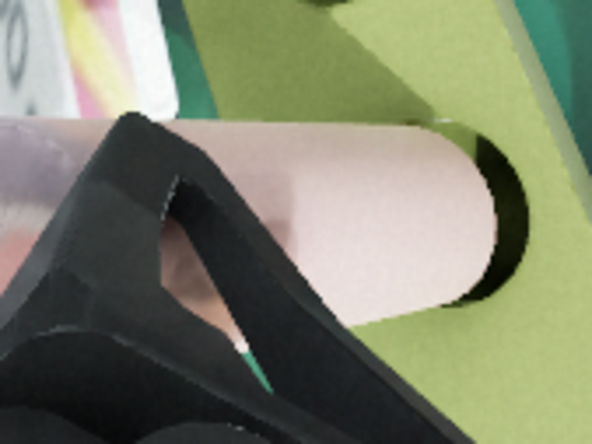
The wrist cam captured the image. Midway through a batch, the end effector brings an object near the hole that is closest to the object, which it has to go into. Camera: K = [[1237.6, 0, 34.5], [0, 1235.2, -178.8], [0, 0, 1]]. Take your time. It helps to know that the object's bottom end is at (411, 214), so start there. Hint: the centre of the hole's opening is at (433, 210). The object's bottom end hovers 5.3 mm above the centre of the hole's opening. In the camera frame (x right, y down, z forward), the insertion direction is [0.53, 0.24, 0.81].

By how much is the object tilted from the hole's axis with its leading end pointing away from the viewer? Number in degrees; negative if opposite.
-9
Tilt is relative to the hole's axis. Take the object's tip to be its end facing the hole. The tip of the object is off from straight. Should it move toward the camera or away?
away
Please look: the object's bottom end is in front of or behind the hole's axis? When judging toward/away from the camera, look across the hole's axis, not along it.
behind
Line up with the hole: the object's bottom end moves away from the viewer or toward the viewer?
toward
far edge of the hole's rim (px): (345, 216)
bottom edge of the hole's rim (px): (448, 308)
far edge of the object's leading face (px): (333, 218)
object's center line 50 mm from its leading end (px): (292, 226)
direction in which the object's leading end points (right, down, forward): [0.65, 0.19, 0.74]
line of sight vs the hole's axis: 15 degrees
